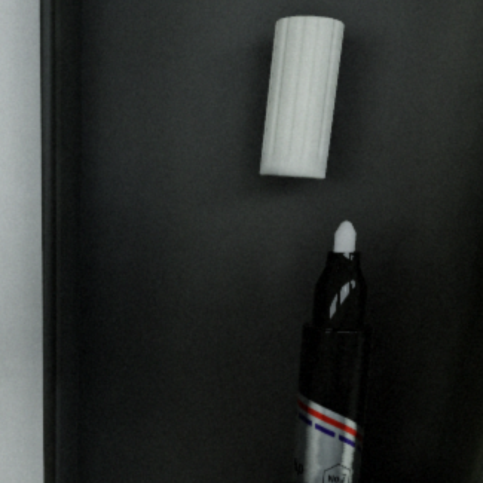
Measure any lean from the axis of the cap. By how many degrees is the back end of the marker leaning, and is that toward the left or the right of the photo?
4°, toward the right.
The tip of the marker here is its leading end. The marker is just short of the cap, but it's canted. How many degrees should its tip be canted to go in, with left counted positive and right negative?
-4°
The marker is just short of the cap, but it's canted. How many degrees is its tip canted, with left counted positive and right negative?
+4°
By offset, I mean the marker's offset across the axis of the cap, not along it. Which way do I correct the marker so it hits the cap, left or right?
left
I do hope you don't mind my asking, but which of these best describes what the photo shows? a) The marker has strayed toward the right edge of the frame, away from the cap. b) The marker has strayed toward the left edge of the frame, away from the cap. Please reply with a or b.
a
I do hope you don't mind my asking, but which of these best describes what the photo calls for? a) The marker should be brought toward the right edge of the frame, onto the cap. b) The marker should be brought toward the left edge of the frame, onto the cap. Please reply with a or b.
b
